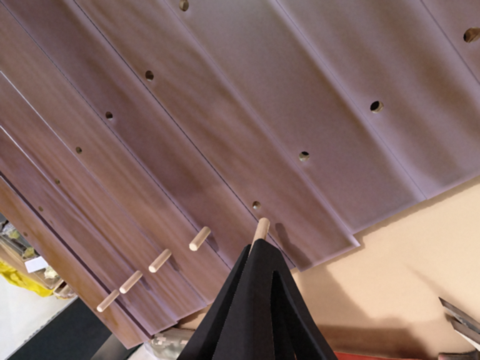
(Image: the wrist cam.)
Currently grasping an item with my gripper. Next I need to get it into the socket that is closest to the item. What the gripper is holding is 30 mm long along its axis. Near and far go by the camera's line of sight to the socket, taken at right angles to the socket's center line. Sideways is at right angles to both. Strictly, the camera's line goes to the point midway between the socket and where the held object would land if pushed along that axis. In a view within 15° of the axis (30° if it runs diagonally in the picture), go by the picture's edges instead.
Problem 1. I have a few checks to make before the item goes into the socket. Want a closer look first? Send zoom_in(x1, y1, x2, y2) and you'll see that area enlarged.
zoom_in(210, 170, 310, 270)
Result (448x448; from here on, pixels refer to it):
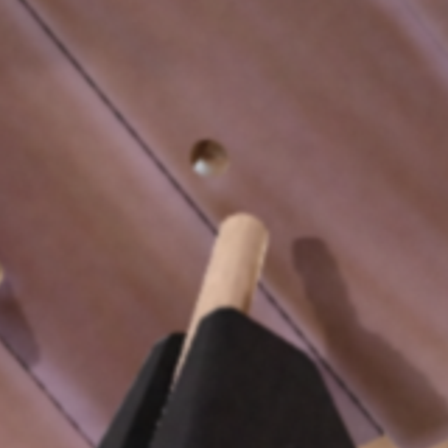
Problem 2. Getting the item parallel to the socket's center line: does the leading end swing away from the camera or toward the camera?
Away
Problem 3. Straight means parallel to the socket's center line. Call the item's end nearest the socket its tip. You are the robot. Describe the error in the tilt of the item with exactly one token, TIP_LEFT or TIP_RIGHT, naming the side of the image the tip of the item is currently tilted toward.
TIP_LEFT
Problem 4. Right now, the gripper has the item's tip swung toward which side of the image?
Left
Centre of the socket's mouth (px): [209, 158]
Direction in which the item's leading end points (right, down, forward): [0.25, -0.49, 0.83]
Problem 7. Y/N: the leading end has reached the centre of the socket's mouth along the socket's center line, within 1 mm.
No
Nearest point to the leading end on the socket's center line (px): [175, 217]
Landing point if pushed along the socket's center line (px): [273, 168]
